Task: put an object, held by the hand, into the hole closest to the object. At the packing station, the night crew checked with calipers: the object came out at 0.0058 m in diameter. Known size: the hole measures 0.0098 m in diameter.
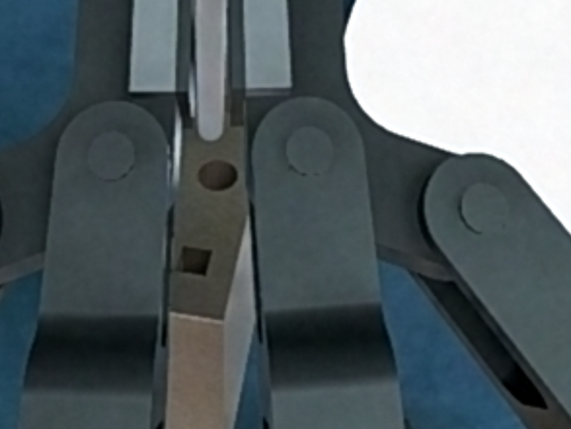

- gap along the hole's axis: 13 mm
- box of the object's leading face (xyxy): [198, 117, 222, 142]
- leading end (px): (210, 129)

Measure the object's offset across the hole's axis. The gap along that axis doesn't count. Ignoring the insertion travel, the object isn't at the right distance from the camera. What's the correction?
Bring it closer to the camera.

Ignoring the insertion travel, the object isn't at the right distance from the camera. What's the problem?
It's too far from the camera.
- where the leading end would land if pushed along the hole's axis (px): (210, 170)
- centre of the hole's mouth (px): (217, 175)
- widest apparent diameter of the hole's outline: 41 px
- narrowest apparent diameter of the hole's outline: 31 px

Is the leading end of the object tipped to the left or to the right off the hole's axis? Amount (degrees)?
0 deg

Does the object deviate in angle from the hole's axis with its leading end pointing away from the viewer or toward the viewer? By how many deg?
away, 29 deg

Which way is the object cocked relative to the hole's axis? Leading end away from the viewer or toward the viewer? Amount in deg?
away, 29 deg
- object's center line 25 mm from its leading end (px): (210, 93)
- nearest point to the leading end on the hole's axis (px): (217, 134)
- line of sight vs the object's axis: 17 deg
